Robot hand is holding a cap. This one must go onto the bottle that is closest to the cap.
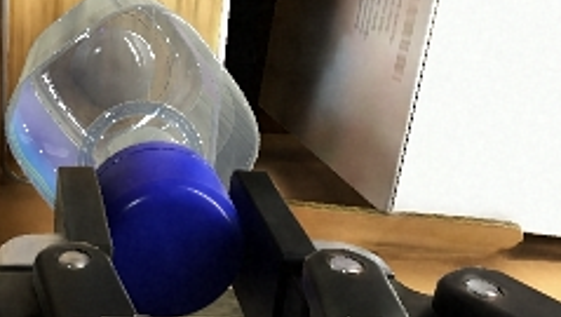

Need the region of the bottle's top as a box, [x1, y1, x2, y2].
[92, 134, 203, 239]
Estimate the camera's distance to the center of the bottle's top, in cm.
19.1 cm
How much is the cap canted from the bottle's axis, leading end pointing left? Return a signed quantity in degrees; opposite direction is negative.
1
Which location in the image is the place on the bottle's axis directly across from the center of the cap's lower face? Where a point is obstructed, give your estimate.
(154, 207)
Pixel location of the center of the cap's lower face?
(152, 207)
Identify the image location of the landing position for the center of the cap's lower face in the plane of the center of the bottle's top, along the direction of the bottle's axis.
(146, 188)
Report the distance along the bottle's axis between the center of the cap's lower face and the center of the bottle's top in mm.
14.3 mm
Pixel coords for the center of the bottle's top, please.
(148, 187)
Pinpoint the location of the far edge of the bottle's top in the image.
(163, 237)
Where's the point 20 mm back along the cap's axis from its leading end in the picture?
(168, 253)
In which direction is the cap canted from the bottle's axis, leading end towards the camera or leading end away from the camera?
Towards
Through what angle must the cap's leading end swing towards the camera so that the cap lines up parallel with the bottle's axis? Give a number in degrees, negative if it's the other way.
-8
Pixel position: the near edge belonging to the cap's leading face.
(133, 144)
